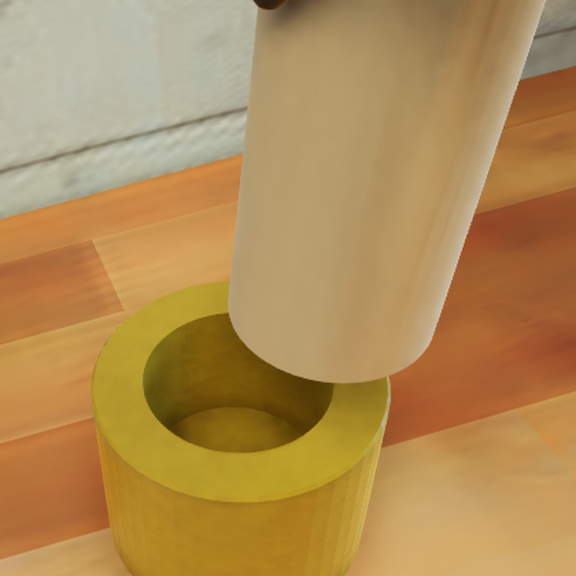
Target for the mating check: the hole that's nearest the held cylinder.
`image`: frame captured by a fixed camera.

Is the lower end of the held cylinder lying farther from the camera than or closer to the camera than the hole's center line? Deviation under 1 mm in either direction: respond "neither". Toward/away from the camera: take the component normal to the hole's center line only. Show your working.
Bottom at (329, 310), hole at (236, 378)
Gap along the axis ≈ 23.4 mm
Pushed straight in, it lands at (315, 412)
Its miss has a component of 28.5 px closer to the camera
Scale that way ≈ 4.51 px/mm
Offset = 28.5 / 4.51 = 6.3 mm
=> Closer

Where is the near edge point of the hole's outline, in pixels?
(228, 452)

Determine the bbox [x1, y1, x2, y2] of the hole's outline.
[142, 312, 334, 452]

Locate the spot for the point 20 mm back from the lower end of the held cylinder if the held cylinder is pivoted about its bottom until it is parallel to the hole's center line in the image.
(343, 199)

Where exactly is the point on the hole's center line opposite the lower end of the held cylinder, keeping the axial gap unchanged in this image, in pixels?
(239, 276)

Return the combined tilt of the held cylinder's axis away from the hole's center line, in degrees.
3
